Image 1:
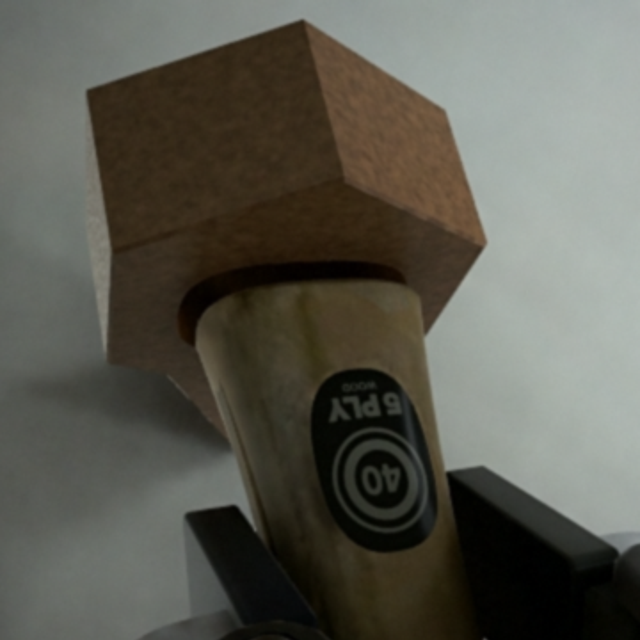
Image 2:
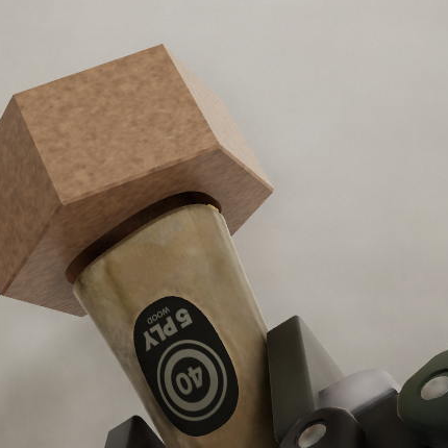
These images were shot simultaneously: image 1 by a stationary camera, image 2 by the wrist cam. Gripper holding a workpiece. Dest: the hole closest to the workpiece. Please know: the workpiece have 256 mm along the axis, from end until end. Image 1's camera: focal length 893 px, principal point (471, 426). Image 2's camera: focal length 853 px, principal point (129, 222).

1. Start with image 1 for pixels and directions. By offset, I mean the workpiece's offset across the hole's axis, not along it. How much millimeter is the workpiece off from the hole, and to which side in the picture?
1.8 mm to the right

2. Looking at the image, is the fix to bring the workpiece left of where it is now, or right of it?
The fix is to bring it left.

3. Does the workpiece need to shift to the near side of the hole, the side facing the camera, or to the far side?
far

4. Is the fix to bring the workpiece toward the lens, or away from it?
Away from the lens, 2.5 mm.
